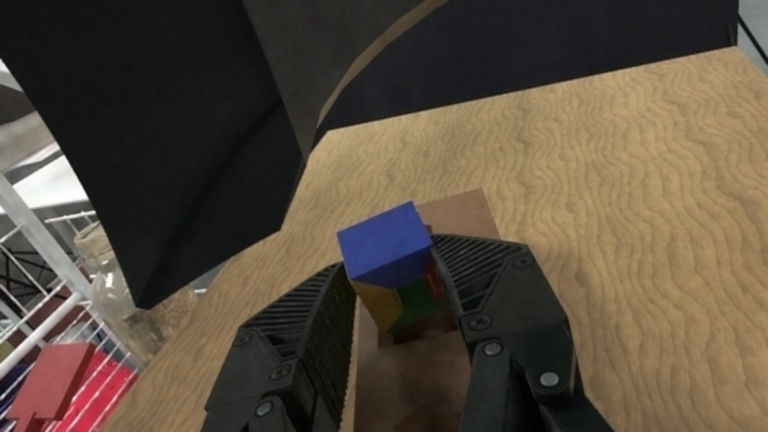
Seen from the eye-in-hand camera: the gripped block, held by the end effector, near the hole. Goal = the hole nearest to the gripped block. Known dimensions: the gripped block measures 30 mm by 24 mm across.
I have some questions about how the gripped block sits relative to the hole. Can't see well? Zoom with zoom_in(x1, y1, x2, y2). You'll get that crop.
zoom_in(310, 192, 550, 432)
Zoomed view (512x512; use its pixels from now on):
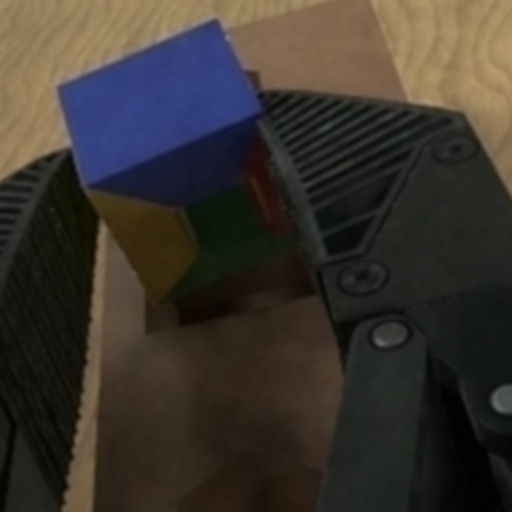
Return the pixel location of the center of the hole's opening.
(228, 262)
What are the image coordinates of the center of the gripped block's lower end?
(213, 224)
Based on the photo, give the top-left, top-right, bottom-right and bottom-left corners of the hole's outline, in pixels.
(145, 236), (304, 196), (323, 293), (144, 335)
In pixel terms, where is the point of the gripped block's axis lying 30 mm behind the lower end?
(164, 121)
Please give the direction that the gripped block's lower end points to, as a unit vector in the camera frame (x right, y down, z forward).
[0.31, 0.68, 0.67]
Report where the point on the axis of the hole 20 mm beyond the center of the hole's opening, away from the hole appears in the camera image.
(196, 180)
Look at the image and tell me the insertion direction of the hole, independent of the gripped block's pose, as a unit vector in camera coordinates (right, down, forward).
[0.31, 0.81, 0.49]
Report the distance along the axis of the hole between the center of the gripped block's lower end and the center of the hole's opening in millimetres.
6 mm
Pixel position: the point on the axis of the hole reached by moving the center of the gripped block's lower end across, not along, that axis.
(219, 239)
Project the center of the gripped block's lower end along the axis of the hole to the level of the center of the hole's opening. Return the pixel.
(222, 247)
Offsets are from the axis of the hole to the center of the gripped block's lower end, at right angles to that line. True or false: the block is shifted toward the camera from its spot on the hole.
False
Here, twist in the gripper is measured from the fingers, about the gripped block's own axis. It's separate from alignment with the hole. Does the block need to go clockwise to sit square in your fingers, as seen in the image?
Yes
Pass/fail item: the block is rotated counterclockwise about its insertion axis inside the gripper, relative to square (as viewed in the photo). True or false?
True
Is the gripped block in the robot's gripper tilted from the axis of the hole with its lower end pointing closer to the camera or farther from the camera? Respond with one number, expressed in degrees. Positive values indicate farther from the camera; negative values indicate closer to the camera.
12
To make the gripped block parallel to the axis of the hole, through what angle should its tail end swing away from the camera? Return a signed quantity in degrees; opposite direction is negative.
12
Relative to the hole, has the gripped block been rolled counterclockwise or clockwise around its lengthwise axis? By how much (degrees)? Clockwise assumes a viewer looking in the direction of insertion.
Counterclockwise, 11°
